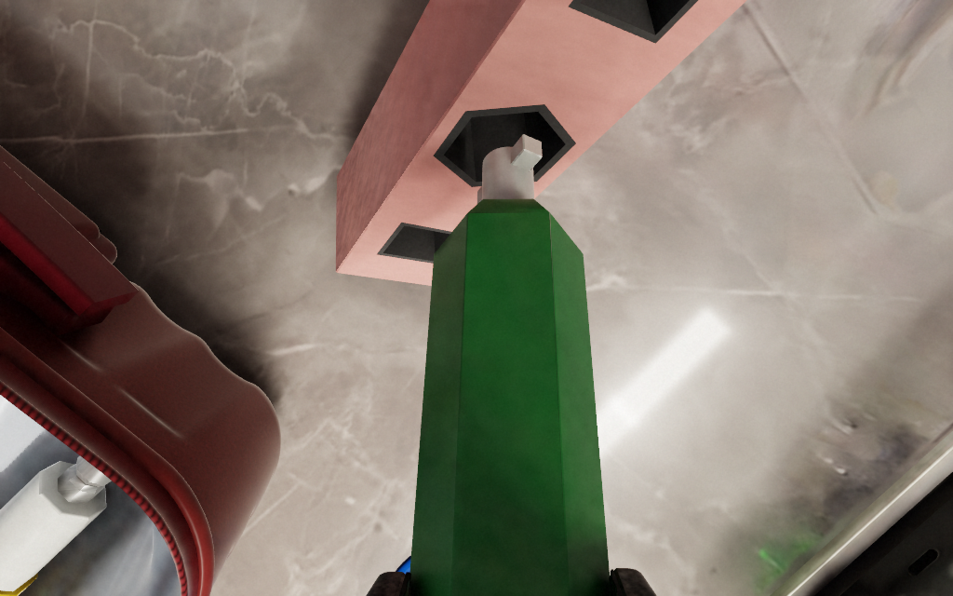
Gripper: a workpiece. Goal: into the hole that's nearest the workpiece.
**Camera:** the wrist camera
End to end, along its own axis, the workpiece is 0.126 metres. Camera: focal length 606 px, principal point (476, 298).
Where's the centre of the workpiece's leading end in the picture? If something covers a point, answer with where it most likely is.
(507, 164)
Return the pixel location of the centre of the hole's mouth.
(504, 149)
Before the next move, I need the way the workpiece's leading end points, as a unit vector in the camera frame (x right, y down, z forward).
[0.02, -0.85, 0.52]
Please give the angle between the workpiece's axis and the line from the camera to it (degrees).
46°
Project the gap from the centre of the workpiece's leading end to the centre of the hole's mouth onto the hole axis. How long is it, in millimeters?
12.1 mm
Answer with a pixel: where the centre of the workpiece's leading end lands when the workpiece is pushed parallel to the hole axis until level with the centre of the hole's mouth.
(502, 123)
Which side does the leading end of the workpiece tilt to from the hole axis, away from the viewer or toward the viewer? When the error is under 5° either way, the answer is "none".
Away
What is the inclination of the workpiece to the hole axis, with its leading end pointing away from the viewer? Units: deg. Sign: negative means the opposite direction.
9
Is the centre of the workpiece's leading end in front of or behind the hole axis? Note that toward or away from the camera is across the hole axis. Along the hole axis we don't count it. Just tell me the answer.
In front
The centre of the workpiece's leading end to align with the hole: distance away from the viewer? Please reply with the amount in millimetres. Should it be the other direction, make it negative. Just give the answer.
10.6
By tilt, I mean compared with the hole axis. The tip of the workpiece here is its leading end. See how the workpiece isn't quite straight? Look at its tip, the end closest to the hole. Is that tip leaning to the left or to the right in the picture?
Right
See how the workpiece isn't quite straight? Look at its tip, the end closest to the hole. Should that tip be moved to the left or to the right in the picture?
Left
